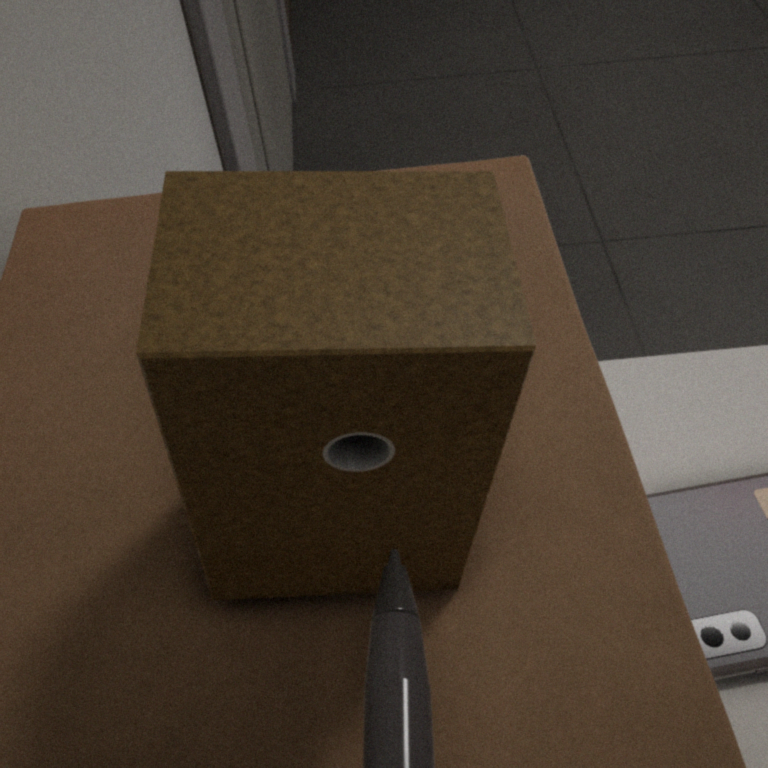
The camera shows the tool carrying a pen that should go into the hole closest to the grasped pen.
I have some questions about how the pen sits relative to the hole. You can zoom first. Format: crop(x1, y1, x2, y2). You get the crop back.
crop(160, 300, 610, 750)
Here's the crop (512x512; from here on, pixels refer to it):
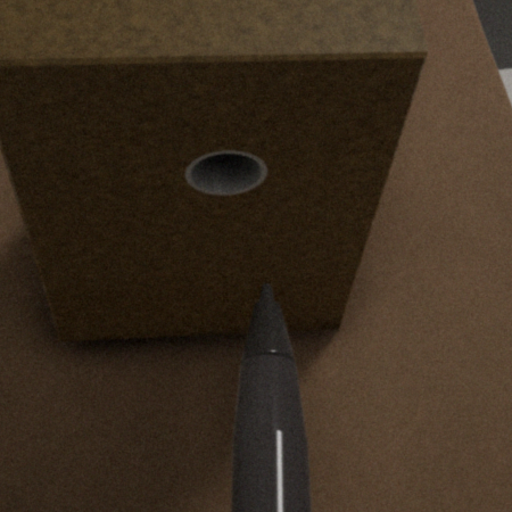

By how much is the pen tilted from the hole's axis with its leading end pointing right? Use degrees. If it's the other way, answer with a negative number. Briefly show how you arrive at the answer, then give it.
Leading end at (266, 283)
20 mm back along its center line: (269, 428)
If it were straight, that would be at (278, 432)
The difference has a component of 9.0 px left
At about 8.17 px/mm, that's 9.0 / 8.17 = 1.1 mm
Its tail end leans asin(1.1 / 20) = 3° that way, so its leading end points right
Final answer: 3

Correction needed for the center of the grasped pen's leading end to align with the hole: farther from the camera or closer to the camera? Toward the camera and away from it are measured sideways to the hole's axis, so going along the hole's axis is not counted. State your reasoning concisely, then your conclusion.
Leading end at (266, 283), hole at (226, 173)
Gap along the axis ≈ 16.1 mm
Pushed straight in, it lands at (258, 183)
Its miss has a component of 11.9 px farther from the camera
Scale that way ≈ 3.64 px/mm
Offset = 11.9 / 3.64 = 3.3 mm
Final answer: closer

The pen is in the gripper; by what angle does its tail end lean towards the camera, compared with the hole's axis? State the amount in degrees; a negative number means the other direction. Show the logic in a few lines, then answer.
If it were straight, the pen would be seen about 65° from end-on
It's seen about 60° from end-on
Its tail end leans 65 - 60 = 5° closer to the camera, so its leading end points farther from the camera
Final answer: 5

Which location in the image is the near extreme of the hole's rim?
(224, 153)
